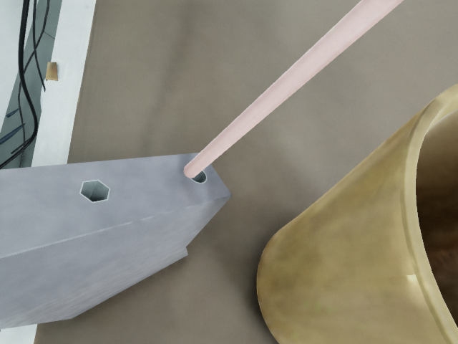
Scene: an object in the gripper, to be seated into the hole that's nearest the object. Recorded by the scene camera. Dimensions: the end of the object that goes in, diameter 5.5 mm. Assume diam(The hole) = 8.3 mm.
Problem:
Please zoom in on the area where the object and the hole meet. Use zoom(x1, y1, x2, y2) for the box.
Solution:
zoom(130, 100, 240, 210)
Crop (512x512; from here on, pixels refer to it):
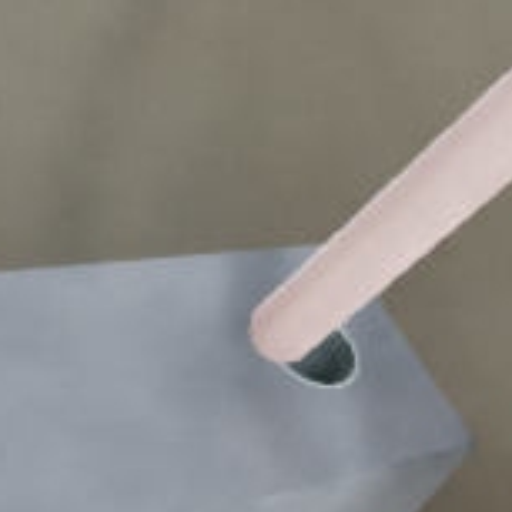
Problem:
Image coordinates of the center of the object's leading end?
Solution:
[269, 341]
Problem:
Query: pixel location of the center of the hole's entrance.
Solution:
[312, 346]
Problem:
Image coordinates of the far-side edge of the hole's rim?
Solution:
[329, 322]
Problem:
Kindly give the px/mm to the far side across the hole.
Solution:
7.3
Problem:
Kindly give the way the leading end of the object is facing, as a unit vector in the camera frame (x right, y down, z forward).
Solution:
[-0.63, 0.49, 0.60]
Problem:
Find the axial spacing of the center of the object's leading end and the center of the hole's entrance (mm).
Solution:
3.8 mm
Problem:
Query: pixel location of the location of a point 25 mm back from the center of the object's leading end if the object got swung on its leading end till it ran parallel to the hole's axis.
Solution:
[431, 112]
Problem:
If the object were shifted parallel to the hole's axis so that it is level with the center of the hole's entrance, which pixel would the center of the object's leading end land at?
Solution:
[248, 371]
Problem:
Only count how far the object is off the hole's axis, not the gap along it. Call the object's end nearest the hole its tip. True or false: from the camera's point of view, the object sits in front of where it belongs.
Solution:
True
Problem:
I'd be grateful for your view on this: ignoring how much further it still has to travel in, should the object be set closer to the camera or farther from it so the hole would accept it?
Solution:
farther
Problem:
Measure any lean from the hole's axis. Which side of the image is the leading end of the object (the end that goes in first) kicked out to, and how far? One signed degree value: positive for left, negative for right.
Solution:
9.6°
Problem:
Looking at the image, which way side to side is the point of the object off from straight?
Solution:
Left
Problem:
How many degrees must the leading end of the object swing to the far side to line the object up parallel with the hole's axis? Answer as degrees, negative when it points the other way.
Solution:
-4.1
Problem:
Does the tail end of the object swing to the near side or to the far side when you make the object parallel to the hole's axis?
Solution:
far side
